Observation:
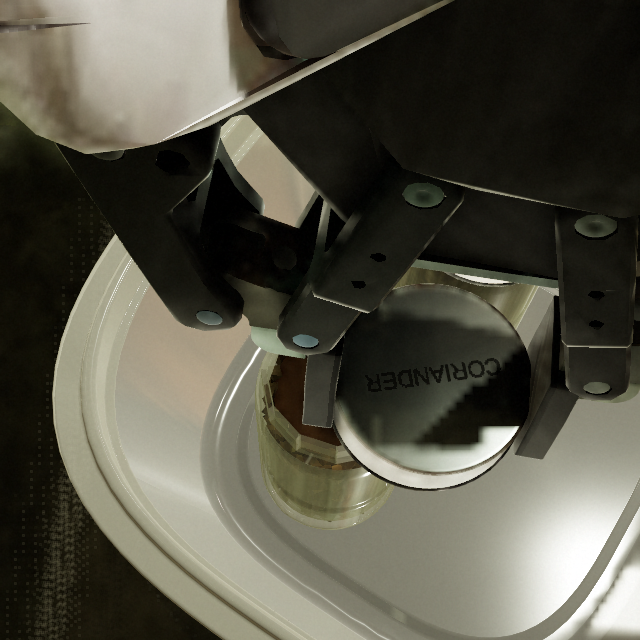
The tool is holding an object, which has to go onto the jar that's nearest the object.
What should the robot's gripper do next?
Move the object 0.0197 m left and 0.0027 m to the far side. Then slide it straight on.
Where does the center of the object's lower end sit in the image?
x=424, y=394
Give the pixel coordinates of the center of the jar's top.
x=341, y=373
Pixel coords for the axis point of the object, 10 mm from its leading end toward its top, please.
x=430, y=381
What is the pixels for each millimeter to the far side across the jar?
4.0
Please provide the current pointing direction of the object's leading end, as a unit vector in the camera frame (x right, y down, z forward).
[-0.03, 0.36, 0.93]
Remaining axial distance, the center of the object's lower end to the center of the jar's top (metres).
0.0069 m
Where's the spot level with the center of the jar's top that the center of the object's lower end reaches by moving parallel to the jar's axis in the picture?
x=420, y=404
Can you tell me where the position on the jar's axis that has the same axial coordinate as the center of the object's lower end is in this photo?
x=342, y=363
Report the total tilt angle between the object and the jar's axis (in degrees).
1
